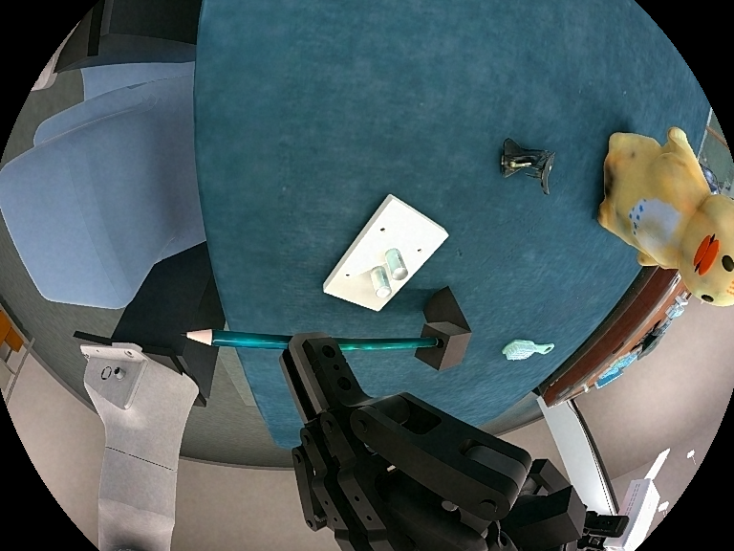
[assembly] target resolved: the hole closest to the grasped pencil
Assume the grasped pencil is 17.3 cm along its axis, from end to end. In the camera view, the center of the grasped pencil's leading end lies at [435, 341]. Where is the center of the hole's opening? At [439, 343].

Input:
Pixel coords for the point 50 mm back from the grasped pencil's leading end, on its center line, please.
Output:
[391, 343]
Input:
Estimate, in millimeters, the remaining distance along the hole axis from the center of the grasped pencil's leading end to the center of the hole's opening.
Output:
1.4 mm
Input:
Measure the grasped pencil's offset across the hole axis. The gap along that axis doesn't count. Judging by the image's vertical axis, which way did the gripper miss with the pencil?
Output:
Up
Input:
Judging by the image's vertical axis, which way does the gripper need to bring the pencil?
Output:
Down
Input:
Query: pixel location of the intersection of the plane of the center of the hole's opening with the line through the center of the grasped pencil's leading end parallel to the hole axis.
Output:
[436, 341]
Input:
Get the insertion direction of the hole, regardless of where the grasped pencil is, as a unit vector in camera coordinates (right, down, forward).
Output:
[0.76, 0.09, 0.65]
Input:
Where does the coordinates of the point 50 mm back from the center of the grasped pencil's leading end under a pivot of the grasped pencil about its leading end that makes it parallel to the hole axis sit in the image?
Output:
[391, 348]
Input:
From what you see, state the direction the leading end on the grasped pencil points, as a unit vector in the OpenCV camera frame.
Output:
[0.75, 0.16, 0.64]
